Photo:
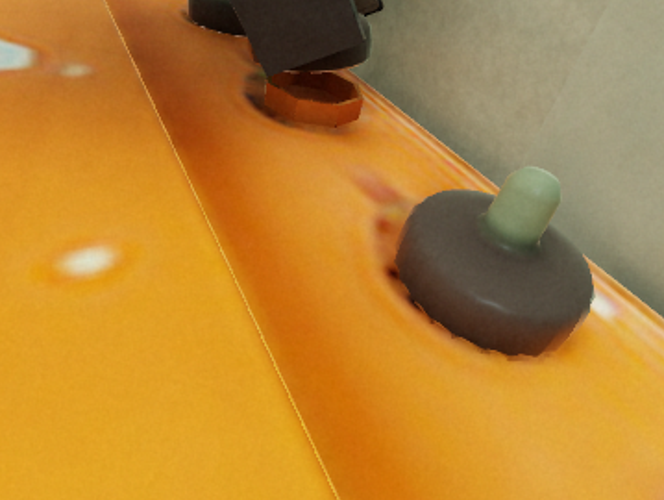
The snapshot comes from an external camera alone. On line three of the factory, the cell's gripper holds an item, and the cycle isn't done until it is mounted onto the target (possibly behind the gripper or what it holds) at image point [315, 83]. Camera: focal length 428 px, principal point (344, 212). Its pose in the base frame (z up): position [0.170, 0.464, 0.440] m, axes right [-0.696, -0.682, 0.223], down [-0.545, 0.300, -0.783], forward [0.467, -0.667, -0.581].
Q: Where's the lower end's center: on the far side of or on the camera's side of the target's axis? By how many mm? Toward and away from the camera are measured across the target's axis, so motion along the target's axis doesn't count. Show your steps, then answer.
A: Lower end at (311, 56), target at (315, 83)
Gap along the axis ≈ 6.1 mm
Pushed straight on, it lands at (307, 76)
Its miss has a component of 4.9 px away from the camera
Scale that way ≈ 1.17 px/mm
Offset = 4.9 / 1.17 = 4.2 mm
Answer: far side, 4.2 mm
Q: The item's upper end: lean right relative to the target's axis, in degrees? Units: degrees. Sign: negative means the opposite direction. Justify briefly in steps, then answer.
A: Lower end at (311, 56)
10 mm back along its center line: (309, 19)
If it were straight, that would be at (317, 21)
The difference has a component of 8.1 px left
At about 3.57 px/mm, that's 8.1 / 3.57 = 2.3 mm
Its upper end leans asin(2.3 / 10) = 13° that way, so its lower end points right
Answer: -13
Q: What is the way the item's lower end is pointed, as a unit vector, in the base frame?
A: [-0.19, -0.13, -0.97]
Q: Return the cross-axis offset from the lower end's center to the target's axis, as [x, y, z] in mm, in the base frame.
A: [-4.7, 1.2, 0.0]
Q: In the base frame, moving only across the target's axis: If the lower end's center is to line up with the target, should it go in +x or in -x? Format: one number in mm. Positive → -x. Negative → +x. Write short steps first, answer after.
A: Move right ≈ 2.5 mm, along [-0.72, -0.70, 0.00]
Move away from the camera ≈ -4.2 mm, along [0.70, -0.72, 0.00]
x: 2.5 × -0.72 + -4.2 × 0.7 = -4.7 mm
Answer: 4.7
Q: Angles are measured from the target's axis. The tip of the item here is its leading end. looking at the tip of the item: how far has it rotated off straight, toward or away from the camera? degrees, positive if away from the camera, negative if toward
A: -2°
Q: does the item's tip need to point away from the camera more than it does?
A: yes
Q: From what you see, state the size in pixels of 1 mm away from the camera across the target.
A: 1.2
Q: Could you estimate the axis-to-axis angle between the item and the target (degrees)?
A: 13°
